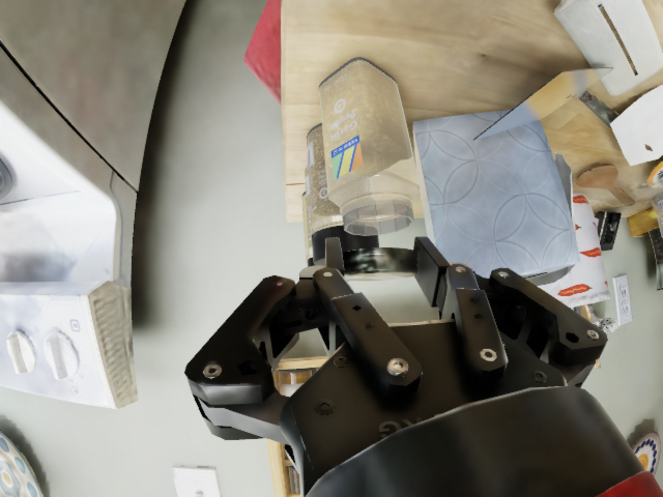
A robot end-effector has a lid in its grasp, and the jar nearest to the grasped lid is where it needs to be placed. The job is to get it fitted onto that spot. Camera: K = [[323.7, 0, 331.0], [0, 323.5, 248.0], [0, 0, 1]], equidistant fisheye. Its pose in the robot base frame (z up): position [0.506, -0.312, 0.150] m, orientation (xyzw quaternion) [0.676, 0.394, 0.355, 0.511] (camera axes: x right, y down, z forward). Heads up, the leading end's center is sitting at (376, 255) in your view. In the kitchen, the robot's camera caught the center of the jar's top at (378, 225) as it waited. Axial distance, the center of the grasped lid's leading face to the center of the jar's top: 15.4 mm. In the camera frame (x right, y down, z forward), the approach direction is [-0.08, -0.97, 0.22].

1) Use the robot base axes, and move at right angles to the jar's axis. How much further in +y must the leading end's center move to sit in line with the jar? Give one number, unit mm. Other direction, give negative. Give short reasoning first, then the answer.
Move right ≈ 3.1 mm, along [0.28, 0.96, 0.00]
Move away from the camera ≈ -2.7 mm, along [0.96, -0.28, 0.00]
y: 3.1 × 0.96 + -2.7 × -0.28 = 3.7 mm
Answer: 3.7

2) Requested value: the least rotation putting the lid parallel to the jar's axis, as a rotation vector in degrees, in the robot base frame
[-4, 0, 0]

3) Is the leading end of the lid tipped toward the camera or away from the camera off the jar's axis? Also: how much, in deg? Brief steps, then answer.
If it were straight, the lid would be seen about 79° from end-on
It's seen about 80° from end-on
Its back end leans 80 - 79 = 1° away from the camera, so its leading end points toward the camera
Answer: toward, 1°

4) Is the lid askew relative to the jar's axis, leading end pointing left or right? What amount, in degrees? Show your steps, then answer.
Leading end at (376, 255)
10 mm back along its center line: (377, 274)
If it were straight, that would be at (378, 273)
The difference has a component of 1.1 px left
At about 1.88 px/mm, that's 1.1 / 1.88 = 0.6 mm
Its back end leans asin(0.6 / 10) = 3° that way, so its leading end points right
Answer: right, 3°

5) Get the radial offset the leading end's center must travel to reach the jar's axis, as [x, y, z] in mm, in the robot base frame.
[-1.7, 3.8, 0.0]

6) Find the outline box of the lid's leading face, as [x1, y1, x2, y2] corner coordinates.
[335, 247, 417, 261]

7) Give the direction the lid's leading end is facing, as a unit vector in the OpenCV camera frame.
[-0.02, -0.98, 0.20]

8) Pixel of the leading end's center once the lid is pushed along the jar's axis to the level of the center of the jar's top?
(373, 228)
